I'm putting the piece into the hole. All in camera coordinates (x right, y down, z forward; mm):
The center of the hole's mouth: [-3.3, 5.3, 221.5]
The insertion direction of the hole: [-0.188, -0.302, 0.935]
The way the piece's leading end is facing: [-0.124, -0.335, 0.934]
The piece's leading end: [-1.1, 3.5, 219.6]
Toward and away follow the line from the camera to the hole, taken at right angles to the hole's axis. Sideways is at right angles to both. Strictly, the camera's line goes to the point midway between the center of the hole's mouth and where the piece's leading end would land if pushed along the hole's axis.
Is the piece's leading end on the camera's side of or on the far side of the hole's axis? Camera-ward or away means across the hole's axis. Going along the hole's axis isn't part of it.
camera's side
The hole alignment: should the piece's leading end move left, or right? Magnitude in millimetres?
2.7 mm left
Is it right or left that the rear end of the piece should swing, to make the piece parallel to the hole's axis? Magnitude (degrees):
4° right
